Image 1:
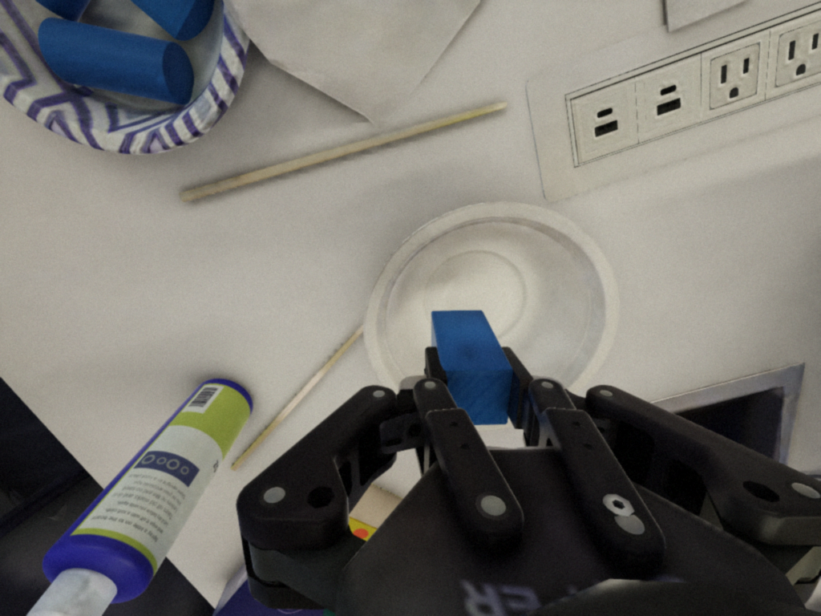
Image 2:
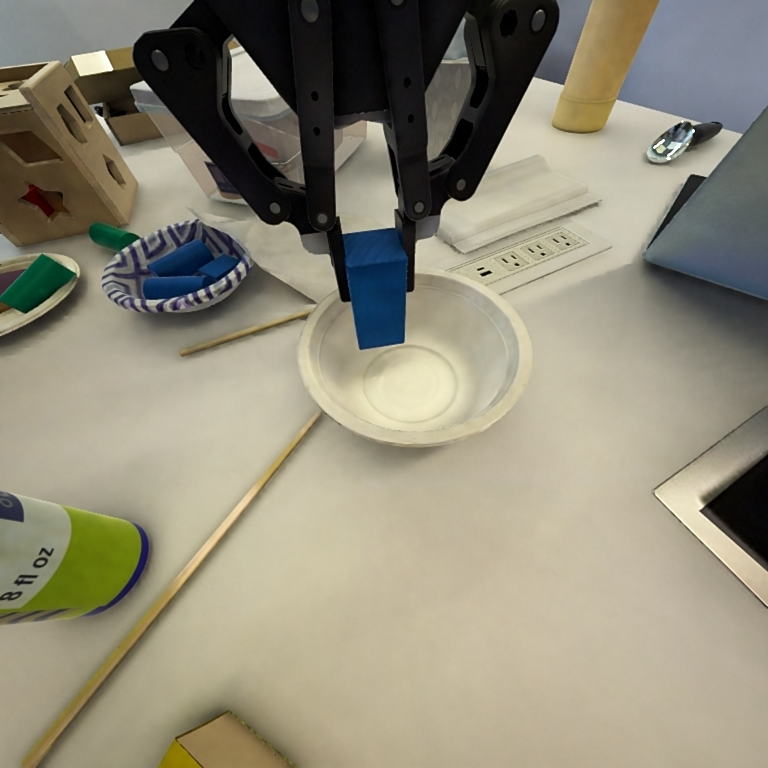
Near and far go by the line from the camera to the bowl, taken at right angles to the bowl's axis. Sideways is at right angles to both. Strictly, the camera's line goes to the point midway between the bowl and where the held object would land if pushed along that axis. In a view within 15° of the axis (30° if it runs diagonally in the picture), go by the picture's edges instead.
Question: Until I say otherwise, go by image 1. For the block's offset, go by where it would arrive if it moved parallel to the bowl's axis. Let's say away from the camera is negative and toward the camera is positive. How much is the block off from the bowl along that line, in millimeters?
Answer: +12.4 mm

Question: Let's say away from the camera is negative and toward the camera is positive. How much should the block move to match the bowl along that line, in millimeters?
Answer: -12.4 mm

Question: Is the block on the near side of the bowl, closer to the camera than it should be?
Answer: Yes

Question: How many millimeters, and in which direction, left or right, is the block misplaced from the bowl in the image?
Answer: 19.2 mm, left
